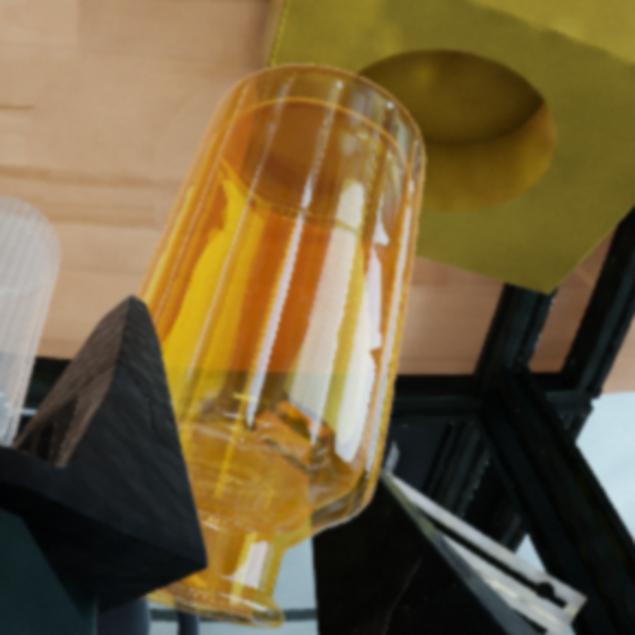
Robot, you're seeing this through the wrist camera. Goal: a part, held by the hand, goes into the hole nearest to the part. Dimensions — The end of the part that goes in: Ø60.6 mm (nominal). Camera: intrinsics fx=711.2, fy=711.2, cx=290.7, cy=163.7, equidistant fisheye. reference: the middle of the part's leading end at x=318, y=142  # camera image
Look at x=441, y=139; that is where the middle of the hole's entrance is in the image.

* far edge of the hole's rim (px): x=422, y=209
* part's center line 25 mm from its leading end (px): x=300, y=211
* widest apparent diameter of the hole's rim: 226 px
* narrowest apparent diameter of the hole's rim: 162 px
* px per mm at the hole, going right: 3.7
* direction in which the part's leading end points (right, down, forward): [0.22, -0.73, 0.65]
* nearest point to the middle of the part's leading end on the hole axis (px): x=441, y=141
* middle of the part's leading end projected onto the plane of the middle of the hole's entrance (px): x=319, y=140

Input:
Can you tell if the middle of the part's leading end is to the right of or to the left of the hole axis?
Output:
left

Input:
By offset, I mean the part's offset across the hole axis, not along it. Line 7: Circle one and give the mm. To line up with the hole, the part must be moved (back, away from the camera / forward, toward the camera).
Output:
Forward, toward the camera, 9 mm

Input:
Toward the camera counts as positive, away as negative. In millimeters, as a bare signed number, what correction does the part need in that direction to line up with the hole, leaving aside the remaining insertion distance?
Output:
9

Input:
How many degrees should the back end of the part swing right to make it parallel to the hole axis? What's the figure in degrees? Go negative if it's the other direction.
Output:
0.0
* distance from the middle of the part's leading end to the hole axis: 34 mm
